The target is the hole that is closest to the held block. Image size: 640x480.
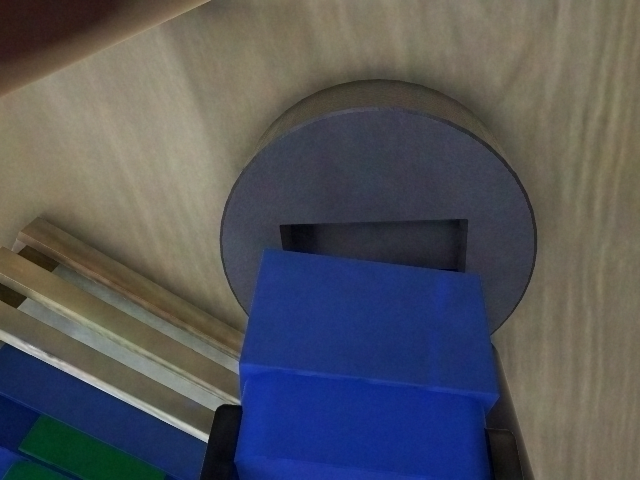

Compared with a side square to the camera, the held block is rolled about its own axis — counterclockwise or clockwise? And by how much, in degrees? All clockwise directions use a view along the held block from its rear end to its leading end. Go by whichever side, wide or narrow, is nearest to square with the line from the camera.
clockwise, 7°
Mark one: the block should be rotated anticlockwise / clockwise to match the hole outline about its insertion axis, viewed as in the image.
anticlockwise
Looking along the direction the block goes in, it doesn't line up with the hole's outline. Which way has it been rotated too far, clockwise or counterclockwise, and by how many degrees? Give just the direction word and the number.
clockwise 11
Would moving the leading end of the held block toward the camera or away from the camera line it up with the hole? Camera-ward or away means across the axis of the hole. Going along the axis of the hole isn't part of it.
away
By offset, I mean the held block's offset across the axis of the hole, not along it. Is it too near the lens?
Yes
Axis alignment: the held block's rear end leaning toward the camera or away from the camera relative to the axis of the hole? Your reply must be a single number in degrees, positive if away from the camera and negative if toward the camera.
15
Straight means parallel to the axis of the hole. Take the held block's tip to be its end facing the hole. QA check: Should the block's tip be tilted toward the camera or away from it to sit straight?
The tip should be tilted 15° away from the camera.
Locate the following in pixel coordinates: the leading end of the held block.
[364, 294]
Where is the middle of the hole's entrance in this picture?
[373, 261]
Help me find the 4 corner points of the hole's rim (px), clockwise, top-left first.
[279, 224], [468, 218], [463, 297], [290, 299]
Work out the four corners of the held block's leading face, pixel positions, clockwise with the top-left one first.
[263, 247], [481, 274], [452, 335], [262, 311]
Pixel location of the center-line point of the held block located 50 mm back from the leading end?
[358, 457]
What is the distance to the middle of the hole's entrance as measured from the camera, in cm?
18.9 cm
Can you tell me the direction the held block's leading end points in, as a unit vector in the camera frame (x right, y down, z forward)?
[0.08, -0.71, 0.70]
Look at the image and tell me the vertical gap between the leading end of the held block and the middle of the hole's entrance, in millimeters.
27.5 mm
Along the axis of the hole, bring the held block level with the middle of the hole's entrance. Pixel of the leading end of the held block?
[366, 247]
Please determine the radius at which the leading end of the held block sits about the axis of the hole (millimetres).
6.4 mm
